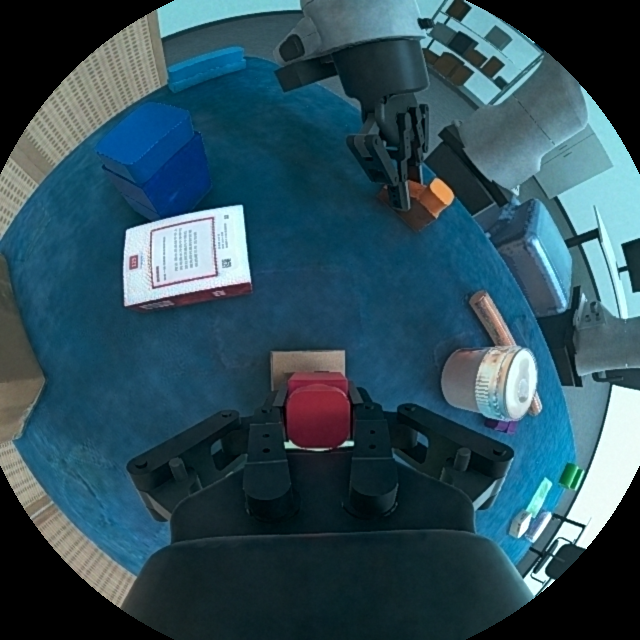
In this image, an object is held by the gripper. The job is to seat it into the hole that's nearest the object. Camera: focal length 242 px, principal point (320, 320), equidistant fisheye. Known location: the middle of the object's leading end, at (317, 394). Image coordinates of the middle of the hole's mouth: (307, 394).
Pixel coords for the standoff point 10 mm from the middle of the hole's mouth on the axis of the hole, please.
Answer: (310, 396)

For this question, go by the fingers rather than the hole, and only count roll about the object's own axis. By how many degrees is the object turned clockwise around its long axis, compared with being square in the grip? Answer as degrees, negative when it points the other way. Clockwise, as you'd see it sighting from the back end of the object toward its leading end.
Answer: 2

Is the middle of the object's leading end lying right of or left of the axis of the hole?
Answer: Right

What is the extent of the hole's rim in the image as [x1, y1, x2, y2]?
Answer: [284, 370, 330, 417]

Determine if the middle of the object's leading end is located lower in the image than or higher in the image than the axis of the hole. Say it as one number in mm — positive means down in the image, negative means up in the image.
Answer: -1

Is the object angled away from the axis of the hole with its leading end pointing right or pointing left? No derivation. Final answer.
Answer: Right

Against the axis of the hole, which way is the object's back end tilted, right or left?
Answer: Left

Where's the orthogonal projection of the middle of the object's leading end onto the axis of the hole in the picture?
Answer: (310, 396)

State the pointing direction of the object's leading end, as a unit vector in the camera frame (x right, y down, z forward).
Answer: [-0.01, 0.11, 0.99]

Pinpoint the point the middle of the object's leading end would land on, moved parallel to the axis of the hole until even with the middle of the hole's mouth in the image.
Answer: (315, 392)

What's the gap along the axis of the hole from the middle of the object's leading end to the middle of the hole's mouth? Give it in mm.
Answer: Unclear at this size: probably 0 to 12 mm. A closer look would help.
